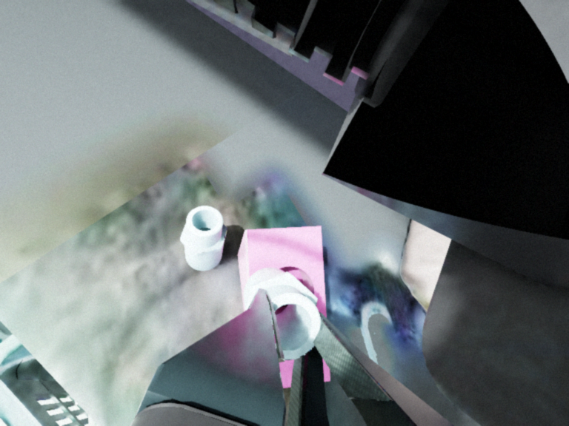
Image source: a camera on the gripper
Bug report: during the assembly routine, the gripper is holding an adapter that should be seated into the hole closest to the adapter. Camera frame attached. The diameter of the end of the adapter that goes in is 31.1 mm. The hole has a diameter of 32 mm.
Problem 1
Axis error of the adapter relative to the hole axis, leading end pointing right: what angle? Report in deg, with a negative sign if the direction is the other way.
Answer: -0.4
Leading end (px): (269, 293)
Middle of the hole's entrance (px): (289, 293)
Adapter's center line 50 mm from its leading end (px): (285, 318)
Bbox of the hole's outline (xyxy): [262, 266, 314, 319]
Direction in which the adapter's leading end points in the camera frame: [-0.18, 0.08, 0.98]
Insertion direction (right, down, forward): [-0.17, 0.07, 0.98]
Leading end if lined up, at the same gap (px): (289, 293)
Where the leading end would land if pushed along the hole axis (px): (269, 293)
